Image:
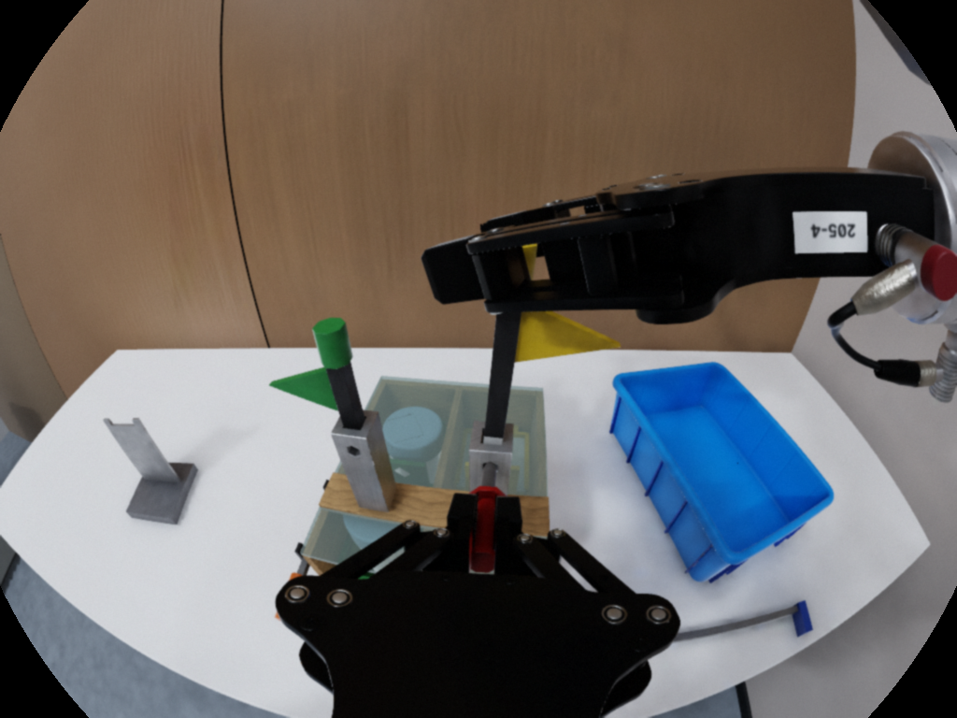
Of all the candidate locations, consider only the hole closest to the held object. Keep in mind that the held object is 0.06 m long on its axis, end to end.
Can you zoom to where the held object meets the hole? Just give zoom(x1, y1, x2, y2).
zoom(430, 440, 530, 540)
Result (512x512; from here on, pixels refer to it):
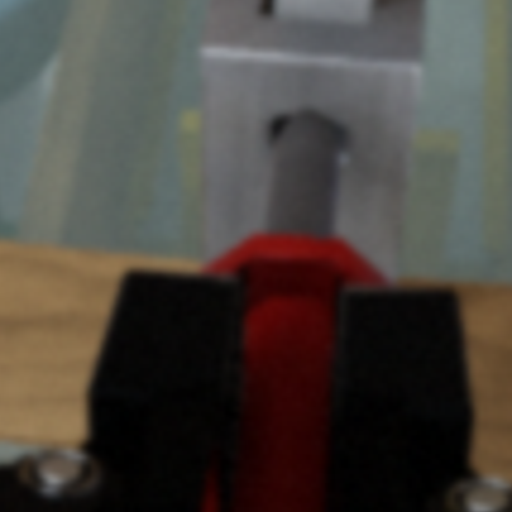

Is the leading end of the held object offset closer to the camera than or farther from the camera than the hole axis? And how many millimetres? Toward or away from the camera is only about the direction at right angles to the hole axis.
7 mm closer

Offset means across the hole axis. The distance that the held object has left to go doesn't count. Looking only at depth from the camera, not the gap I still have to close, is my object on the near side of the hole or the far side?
It's on the near side.

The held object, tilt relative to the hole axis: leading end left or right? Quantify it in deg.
1° left

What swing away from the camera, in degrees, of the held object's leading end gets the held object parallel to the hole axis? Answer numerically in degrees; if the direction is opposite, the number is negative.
-16

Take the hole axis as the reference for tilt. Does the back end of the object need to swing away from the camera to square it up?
Yes

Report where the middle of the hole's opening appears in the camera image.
x=306, y=141

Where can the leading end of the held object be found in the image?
x=308, y=121

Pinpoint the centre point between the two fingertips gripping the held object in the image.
x=291, y=324

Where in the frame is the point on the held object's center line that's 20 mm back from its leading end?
x=297, y=257

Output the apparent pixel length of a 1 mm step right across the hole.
10.6

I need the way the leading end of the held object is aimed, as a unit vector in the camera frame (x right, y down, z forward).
[0.07, -0.31, 0.95]

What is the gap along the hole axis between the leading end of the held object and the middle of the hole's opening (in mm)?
3

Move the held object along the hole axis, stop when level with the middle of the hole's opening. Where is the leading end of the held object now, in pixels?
x=310, y=97

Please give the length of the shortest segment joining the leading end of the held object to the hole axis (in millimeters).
7
